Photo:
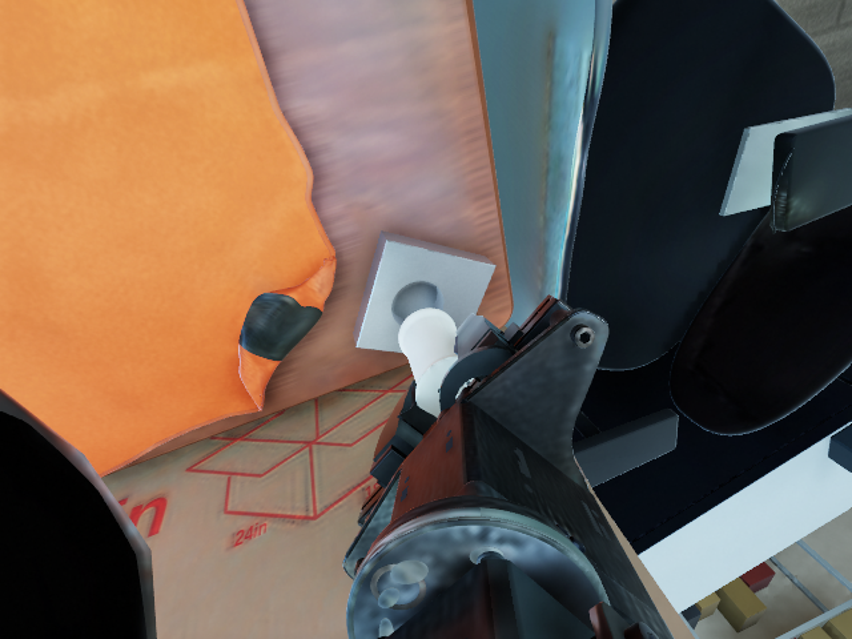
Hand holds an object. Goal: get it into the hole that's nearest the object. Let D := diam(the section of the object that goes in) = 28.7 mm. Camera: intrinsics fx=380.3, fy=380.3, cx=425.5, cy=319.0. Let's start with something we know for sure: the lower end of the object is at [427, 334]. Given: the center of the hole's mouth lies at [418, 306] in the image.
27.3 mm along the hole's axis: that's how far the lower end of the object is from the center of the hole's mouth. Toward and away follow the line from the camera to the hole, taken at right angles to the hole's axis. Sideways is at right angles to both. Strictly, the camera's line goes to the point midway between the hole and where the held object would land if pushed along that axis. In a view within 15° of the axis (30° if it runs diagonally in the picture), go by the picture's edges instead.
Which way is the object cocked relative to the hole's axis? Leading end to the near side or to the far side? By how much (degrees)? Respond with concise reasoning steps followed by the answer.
If it were straight, the object would be seen about 36° from end-on
It's seen about 29° from end-on
Its rear end leans 36 - 29 = 7° to the near side, so its leading end points to the far side
Answer: 7° to the far side
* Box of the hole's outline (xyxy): [391, 281, 443, 329]
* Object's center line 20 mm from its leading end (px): [436, 354]
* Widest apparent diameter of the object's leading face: 59 px
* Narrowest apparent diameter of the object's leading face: 51 px
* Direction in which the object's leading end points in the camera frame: [-0.21, -0.40, 0.89]
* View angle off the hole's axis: 32°
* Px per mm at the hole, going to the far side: 1.6
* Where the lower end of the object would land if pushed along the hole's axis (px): [413, 308]
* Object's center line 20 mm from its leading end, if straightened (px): [439, 358]
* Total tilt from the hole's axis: 7°
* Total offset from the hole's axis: 3.1 mm
